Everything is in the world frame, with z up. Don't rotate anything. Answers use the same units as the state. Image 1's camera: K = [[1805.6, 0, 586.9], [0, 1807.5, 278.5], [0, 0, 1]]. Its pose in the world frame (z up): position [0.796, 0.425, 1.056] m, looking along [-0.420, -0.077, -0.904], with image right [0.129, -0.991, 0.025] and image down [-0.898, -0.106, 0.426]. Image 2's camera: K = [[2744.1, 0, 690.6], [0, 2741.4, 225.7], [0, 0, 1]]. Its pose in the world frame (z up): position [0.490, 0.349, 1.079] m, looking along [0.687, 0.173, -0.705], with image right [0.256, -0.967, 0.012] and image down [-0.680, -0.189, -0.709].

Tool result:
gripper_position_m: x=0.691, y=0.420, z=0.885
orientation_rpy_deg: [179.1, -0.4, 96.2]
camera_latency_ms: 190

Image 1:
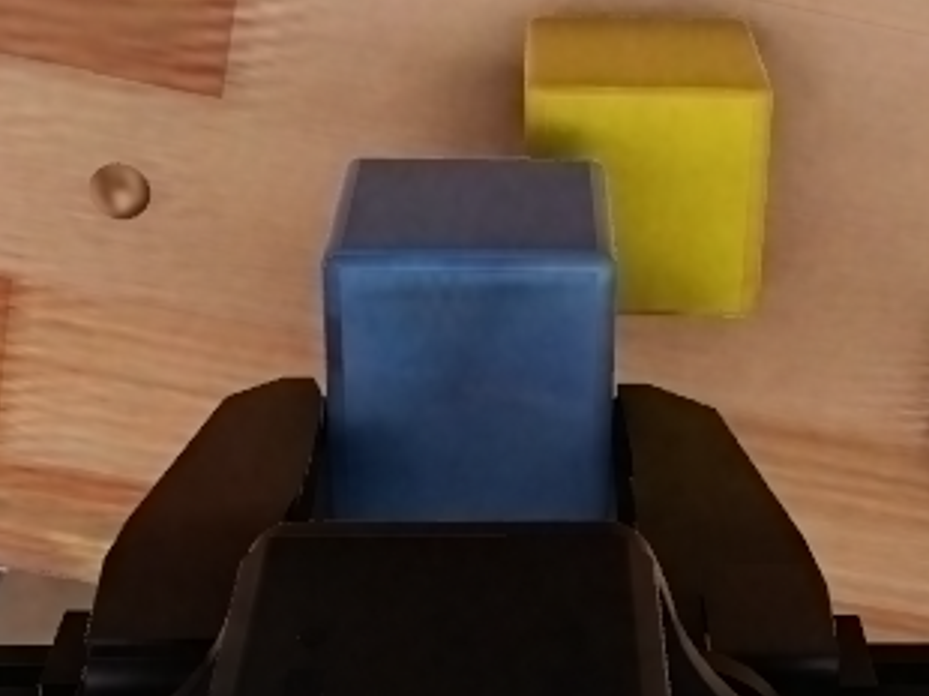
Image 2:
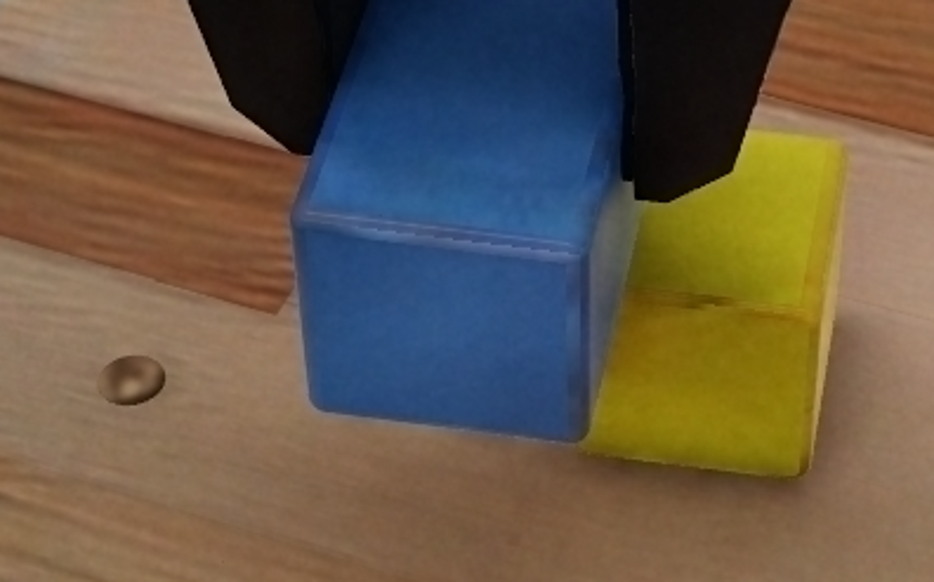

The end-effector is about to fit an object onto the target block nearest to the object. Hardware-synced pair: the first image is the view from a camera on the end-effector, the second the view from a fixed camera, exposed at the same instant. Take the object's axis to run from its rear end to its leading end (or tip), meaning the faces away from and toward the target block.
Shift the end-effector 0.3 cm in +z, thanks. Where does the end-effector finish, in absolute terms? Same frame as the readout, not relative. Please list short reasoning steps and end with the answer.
Now at x=0.691, y=0.420, z=0.885
Move by x=0.000, y=0.000, z=0.003
x: 0.691 + 0.000 = 0.691
y: 0.420 + 0.000 = 0.420
z: 0.885 + 0.003 = 0.888
Answer: x=0.691, y=0.420, z=0.888
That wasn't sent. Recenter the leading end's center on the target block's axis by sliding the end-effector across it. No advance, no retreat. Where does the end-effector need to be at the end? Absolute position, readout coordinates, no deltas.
x=0.712, y=0.402, z=0.885
